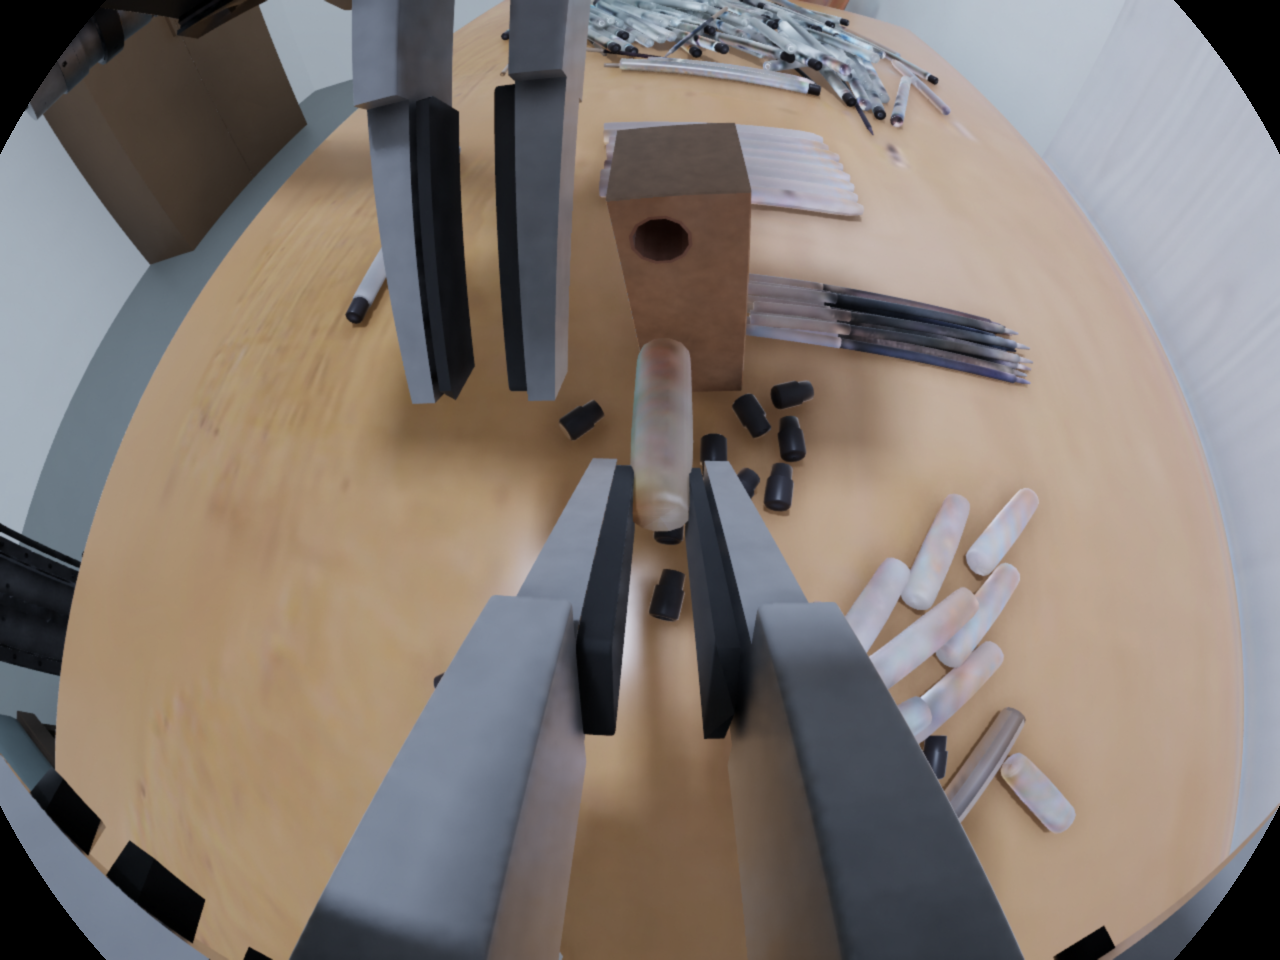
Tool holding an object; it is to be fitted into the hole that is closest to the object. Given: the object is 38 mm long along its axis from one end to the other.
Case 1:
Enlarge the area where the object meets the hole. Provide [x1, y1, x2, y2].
[440, 100, 890, 550]
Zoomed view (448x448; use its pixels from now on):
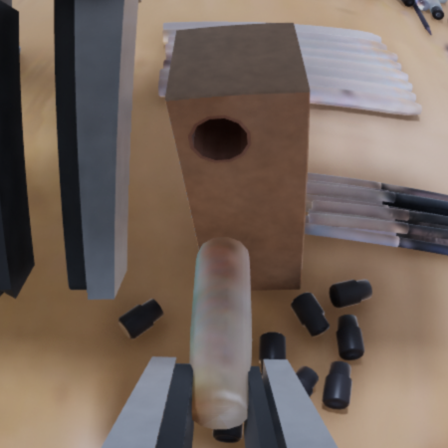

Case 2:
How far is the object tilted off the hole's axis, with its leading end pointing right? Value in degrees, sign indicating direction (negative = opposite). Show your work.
Leading end at (223, 253)
30 mm back along its center line: (220, 373)
If it were straight, that would be at (220, 391)
The difference has a component of 1.2 px left
At about 5.97 px/mm, that's 1.2 / 5.97 = 0.2 mm
Its back end leans asin(0.2 / 30) = 0° that way
Answer: 0

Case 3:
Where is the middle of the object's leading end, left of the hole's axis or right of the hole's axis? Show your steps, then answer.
Leading end at (223, 253), hole at (219, 140)
Gap along the axis ≈ 26.1 mm
Pushed straight in, it lands at (224, 168)
Its miss has a component of 4.9 px right
Scale that way ≈ 4.41 px/mm
Offset = 4.9 / 4.41 = 1.1 mm
Answer: Right

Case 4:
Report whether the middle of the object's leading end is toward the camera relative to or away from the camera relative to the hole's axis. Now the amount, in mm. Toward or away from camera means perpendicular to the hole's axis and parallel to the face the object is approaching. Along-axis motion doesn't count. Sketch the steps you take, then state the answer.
Leading end at (223, 253), hole at (219, 140)
Gap along the axis ≈ 26.1 mm
Pushed straight in, it lands at (224, 168)
Its miss has a component of 27.9 px away from the camera
Scale that way ≈ 3.25 px/mm
Offset = 27.9 / 3.25 = 8.6 mm
Answer: Away, 8.6 mm

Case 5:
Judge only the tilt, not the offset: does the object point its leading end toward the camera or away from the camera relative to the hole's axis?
Away

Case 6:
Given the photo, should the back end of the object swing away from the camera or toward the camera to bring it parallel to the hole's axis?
Away

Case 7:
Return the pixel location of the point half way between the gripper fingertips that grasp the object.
(218, 397)

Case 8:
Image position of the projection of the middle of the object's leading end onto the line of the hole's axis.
(218, 225)
